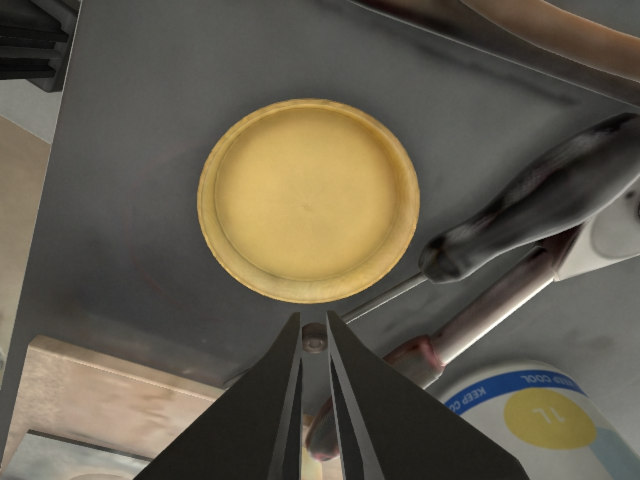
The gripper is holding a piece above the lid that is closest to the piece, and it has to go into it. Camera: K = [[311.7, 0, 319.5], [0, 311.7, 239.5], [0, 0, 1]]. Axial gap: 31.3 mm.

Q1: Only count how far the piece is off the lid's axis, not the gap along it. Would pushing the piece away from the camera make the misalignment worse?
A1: Yes

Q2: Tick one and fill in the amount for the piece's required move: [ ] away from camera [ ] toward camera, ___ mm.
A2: Toward camera, 32.5 mm

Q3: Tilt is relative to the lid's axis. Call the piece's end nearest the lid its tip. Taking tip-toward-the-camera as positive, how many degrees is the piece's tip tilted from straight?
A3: 7.9 degrees

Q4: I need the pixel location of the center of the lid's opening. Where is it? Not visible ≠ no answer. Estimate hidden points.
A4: (310, 219)

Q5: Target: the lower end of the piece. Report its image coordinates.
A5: (314, 331)

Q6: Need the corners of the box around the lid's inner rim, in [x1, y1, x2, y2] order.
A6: [202, 103, 415, 301]

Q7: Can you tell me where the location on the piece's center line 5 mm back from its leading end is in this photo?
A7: (315, 342)

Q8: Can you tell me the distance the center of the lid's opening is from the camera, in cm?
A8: 13.1 cm

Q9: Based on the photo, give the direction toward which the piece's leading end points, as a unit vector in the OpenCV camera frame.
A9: [-0.06, -0.60, 0.80]

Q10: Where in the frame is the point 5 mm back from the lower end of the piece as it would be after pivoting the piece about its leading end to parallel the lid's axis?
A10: (314, 341)

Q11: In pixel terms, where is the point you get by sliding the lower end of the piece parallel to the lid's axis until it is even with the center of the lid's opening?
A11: (312, 281)
